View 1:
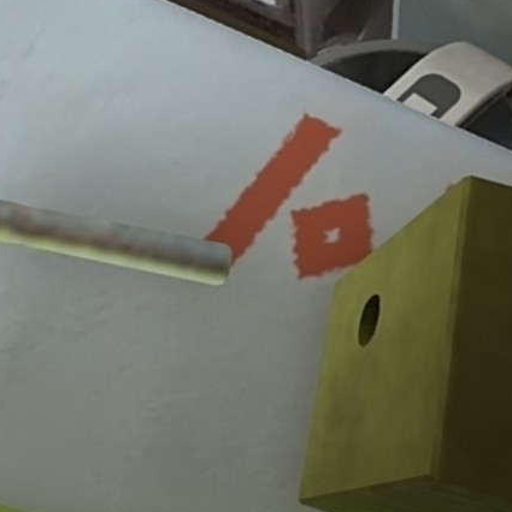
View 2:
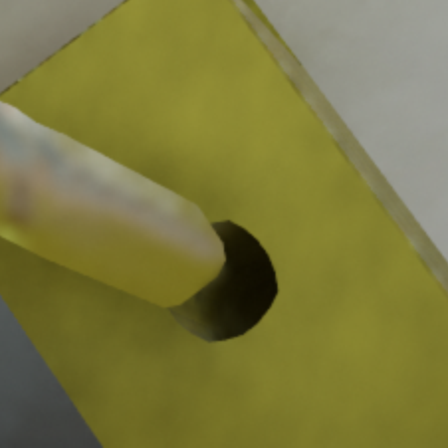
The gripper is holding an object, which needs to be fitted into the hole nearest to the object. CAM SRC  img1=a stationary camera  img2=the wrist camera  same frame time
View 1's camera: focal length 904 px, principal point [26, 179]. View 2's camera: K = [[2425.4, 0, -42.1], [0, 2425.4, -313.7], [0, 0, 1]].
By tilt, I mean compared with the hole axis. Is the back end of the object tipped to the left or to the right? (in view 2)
left
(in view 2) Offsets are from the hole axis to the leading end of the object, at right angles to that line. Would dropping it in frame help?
No
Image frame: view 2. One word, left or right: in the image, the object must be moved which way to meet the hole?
left
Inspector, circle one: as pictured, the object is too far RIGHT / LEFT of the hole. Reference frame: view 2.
Right
